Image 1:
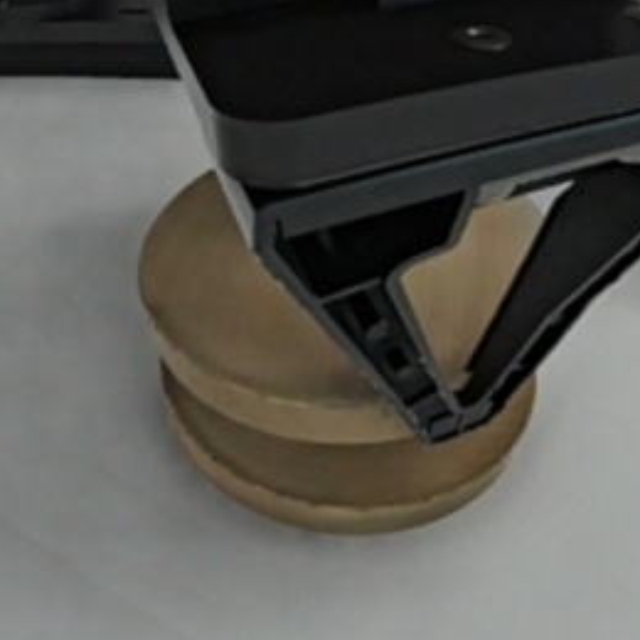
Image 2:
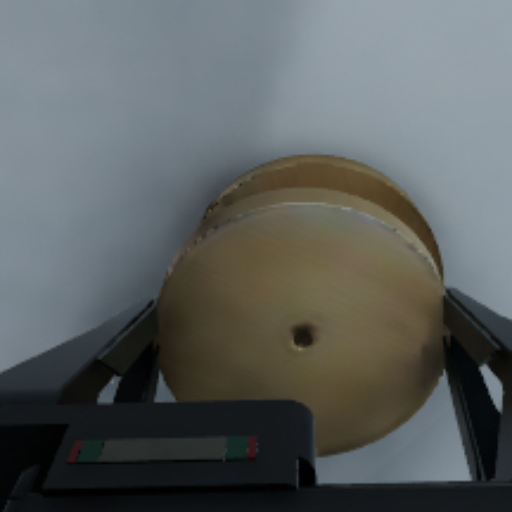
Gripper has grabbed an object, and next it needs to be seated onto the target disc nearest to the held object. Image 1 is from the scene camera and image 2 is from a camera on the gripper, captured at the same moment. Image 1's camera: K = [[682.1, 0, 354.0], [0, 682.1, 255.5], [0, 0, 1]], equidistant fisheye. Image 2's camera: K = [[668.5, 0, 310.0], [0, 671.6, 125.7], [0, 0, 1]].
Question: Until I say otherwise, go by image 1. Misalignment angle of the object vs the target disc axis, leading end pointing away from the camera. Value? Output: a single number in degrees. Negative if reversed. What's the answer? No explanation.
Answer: 2.2

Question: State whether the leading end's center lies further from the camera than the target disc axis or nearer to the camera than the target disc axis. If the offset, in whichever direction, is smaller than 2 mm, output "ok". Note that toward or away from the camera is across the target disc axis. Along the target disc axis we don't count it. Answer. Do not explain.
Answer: Further

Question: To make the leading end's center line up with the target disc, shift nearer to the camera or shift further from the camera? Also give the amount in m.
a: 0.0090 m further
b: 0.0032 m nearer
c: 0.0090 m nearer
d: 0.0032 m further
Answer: b

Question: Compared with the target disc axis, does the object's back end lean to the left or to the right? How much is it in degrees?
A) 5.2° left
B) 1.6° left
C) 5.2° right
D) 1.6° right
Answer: A

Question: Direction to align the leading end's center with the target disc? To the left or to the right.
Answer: Right

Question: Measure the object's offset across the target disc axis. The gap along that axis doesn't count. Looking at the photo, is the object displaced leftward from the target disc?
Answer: Yes

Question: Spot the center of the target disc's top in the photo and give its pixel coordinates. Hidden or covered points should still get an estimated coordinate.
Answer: [351, 344]

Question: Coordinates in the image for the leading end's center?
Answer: [349, 276]

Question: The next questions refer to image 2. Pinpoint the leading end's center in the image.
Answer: [302, 318]

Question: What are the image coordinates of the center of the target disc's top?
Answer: [313, 290]

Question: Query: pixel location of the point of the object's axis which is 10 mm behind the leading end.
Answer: [303, 337]

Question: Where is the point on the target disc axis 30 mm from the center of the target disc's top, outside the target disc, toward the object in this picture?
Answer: [316, 336]

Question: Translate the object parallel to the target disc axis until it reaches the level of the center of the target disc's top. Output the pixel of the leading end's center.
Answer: [302, 292]

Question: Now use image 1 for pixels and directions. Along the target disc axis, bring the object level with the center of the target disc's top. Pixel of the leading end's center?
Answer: [343, 333]

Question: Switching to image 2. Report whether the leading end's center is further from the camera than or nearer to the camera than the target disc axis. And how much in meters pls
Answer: 0.0005 m further
